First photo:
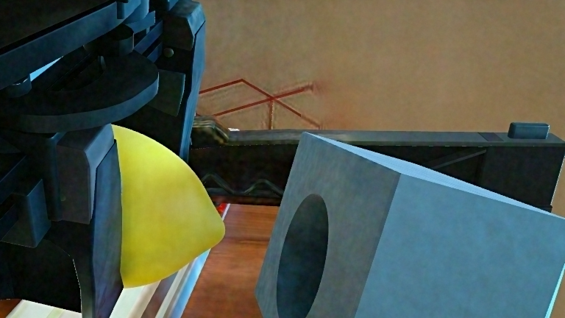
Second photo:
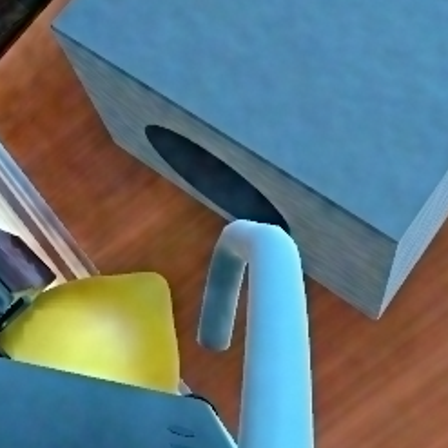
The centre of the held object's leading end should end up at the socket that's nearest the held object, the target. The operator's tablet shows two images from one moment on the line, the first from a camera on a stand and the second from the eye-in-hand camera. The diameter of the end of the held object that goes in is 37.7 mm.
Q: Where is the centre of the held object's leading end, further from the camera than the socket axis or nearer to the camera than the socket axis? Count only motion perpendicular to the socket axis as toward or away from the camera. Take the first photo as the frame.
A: Nearer

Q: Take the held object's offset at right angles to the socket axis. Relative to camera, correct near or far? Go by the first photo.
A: Far

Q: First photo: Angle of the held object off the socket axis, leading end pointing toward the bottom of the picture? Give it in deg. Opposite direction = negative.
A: +0.7

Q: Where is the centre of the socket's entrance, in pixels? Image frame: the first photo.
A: (299, 259)

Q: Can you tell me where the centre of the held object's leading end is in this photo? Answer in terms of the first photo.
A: (224, 233)

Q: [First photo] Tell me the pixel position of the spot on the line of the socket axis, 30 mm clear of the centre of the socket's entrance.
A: (198, 237)

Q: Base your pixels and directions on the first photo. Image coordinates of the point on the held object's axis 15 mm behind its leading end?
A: (169, 220)

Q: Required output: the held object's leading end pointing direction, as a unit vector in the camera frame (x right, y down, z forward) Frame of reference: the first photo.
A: [0.94, 0.26, 0.24]

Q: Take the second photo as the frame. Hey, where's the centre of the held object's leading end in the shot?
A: (162, 276)

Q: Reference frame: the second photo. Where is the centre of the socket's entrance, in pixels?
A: (215, 182)

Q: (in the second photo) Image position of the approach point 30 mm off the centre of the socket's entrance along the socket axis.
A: (132, 290)

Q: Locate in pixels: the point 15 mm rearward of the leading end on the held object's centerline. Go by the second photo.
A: (117, 334)

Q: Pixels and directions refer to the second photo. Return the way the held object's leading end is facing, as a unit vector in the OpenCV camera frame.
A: [0.64, -0.74, 0.22]

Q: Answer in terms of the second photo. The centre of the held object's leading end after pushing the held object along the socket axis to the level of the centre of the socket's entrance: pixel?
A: (229, 186)

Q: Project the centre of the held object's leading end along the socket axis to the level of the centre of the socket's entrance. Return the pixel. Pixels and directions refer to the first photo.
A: (307, 252)
